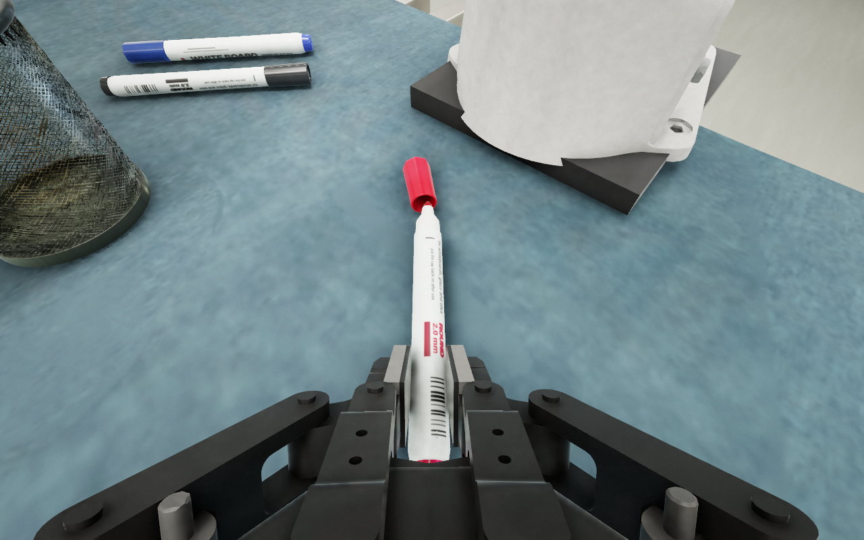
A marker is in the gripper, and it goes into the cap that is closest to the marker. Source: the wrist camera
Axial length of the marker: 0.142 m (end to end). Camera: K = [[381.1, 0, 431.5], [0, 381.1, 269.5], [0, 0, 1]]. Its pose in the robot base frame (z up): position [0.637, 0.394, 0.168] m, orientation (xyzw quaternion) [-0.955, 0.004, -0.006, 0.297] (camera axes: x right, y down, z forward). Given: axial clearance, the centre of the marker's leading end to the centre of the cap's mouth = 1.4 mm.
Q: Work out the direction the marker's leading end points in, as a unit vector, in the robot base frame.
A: [0.00, 1.00, -0.05]
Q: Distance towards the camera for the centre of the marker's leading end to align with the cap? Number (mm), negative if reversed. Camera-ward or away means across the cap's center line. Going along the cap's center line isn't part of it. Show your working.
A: Leading end at (427, 202), cap at (424, 203)
Gap along the axis ≈ 1.4 mm
Pushed straight in, it lands at (427, 200)
Its miss has a component of 2.6 px towards the camera
Scale that way ≈ 1.22 px/mm
Offset = 2.6 / 1.22 = 2.1 mm
Final answer: -2.1
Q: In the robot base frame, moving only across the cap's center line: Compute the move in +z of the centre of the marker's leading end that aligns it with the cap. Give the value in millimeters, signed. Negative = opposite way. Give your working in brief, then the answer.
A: Move right ≈ -2.2 mm, along [0.98, 0.15, 0.15]
Move away from the camera ≈ 2.1 mm, along [0.15, 0.02, -0.99]
z: -2.2 × 0.15 + 2.1 × -0.99 = -2.4 mm
Final answer: -2.4
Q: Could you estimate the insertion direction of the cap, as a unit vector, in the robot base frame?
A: [-0.15, 0.99, 0.00]
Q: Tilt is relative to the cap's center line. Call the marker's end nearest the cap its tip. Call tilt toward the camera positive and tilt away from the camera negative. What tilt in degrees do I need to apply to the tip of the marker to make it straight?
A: +4°
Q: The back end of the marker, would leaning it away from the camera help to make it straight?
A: Yes
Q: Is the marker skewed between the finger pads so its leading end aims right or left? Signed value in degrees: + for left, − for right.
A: 0
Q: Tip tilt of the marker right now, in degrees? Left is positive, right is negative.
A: -8°
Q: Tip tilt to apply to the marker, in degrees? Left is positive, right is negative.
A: +8°
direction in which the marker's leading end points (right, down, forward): [-0.01, -0.80, 0.61]
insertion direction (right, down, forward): [-0.17, -0.81, 0.56]
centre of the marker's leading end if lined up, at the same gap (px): (424, 205)
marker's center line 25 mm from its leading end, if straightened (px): (435, 235)
